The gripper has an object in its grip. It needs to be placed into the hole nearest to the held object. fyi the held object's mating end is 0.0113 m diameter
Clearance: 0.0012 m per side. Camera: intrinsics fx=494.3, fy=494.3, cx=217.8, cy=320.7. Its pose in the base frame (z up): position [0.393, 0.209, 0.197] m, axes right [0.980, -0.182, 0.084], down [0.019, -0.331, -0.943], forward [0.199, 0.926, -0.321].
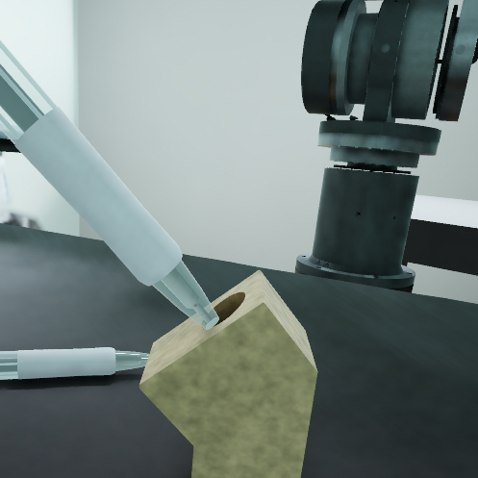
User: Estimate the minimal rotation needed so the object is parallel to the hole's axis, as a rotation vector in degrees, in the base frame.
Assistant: [-2, 2, -2]
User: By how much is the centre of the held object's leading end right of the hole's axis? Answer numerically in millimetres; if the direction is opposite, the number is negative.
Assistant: -4.0
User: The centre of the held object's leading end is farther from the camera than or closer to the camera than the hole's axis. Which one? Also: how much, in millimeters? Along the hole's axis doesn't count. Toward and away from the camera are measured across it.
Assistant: 5.5 mm closer
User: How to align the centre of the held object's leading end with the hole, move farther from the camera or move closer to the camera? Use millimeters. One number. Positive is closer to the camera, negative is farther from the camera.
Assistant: -5.5
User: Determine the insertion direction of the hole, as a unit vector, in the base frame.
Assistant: [0.67, -0.06, -0.74]
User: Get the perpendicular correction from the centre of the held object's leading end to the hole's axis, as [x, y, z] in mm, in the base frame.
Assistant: [3.0, 5.8, 2.2]
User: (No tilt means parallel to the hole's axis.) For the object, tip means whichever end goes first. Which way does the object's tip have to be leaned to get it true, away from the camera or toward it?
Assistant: Toward
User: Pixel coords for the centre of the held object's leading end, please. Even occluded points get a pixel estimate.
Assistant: [212, 323]
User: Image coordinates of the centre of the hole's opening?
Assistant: [223, 310]
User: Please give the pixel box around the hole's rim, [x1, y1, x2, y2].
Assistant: [201, 292, 245, 329]
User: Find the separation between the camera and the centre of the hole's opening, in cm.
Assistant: 12.2 cm
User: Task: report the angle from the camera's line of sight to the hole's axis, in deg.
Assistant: 72.4
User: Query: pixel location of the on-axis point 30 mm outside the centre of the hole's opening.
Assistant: [144, 212]
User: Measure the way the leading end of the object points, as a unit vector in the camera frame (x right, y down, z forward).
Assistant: [0.62, 0.70, 0.35]
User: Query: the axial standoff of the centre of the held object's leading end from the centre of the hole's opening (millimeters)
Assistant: 1.0
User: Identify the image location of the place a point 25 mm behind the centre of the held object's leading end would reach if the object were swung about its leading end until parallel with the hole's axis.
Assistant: [143, 239]
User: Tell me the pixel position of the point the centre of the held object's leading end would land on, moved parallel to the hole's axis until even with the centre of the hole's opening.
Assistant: [214, 326]
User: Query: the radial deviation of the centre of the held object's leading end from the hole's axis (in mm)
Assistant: 6.8
